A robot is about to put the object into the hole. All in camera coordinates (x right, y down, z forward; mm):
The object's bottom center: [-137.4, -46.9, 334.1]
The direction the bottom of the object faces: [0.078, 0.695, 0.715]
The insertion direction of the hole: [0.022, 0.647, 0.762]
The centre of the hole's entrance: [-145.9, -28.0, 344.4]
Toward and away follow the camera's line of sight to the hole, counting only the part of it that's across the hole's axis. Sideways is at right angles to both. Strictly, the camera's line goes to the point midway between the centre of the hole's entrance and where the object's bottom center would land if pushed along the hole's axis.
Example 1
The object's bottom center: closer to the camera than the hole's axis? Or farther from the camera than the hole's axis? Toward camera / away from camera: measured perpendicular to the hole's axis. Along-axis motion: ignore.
farther
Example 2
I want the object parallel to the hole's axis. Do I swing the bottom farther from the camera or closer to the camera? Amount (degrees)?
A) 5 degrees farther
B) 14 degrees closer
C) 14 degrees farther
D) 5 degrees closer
A
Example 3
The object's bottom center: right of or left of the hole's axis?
right
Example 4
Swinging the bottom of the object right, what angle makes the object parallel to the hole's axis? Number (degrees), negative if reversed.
-1
